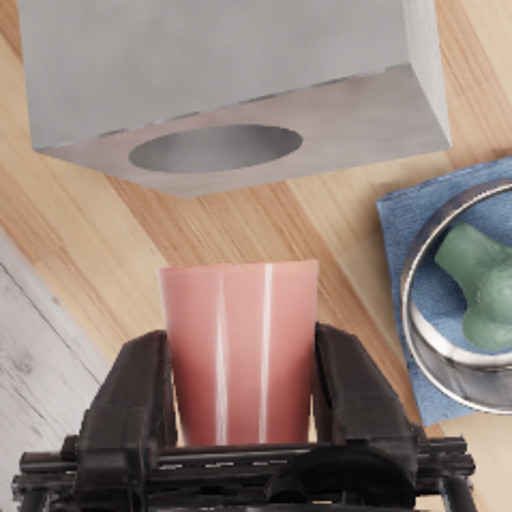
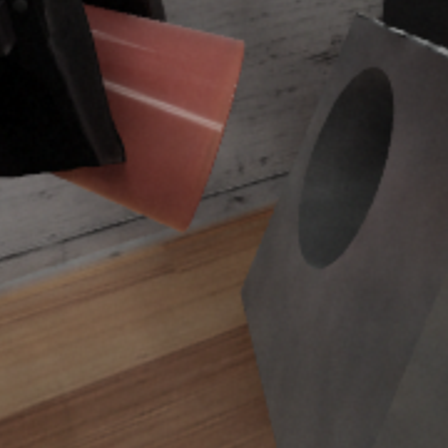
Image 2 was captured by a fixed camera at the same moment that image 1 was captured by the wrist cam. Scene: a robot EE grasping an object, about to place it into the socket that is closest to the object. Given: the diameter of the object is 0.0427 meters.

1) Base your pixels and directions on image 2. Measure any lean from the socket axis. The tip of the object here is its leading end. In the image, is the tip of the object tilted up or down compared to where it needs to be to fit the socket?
up
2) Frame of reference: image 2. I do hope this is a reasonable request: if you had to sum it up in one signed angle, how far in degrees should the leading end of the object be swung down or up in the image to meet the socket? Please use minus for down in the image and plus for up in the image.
-3°
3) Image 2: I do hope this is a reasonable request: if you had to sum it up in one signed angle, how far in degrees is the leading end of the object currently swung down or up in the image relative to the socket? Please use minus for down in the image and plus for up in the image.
+3°
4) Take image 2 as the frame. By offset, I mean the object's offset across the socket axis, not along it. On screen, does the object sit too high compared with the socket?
No
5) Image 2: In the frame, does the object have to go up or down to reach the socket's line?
It has to go up in the frame.
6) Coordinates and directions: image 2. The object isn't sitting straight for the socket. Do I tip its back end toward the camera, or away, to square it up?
Toward
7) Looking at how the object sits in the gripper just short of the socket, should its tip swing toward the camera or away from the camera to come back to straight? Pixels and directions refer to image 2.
Its tip should swing 6° away from the camera.
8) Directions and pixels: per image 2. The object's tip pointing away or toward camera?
toward
